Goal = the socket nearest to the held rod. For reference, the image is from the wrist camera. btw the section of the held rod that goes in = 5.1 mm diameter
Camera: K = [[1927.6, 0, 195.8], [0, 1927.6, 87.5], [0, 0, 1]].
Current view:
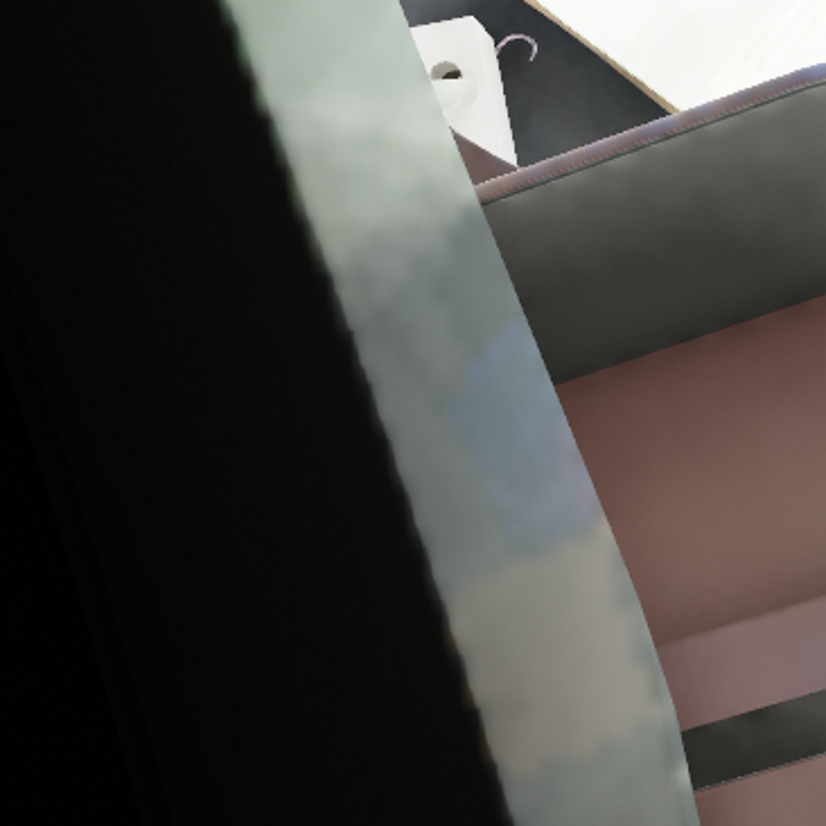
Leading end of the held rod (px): (464, 91)
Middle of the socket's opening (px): (445, 78)
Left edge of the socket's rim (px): (428, 78)
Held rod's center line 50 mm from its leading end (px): (441, 97)
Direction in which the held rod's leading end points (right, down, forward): [0.21, -0.02, 0.98]
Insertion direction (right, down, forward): [0.24, 0.09, 0.97]
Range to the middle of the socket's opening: 36.0 cm
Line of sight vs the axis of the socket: 8°

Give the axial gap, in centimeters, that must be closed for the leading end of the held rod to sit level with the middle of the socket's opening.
Hard to tell when looking along the axis: about 0 to 3.1 cm. A look from the side would settle it.
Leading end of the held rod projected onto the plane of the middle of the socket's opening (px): (464, 92)
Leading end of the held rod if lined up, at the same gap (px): (445, 78)
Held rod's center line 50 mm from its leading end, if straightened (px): (431, 65)

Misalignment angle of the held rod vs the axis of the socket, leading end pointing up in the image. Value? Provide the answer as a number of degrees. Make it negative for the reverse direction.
6

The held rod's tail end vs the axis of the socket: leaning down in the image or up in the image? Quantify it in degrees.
Down, 6°

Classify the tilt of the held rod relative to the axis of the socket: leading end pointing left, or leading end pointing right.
Left

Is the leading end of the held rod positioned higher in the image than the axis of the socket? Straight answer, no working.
No

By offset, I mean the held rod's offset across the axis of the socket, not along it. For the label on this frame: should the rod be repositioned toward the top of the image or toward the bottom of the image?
Top
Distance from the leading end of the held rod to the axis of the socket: 0.4 cm
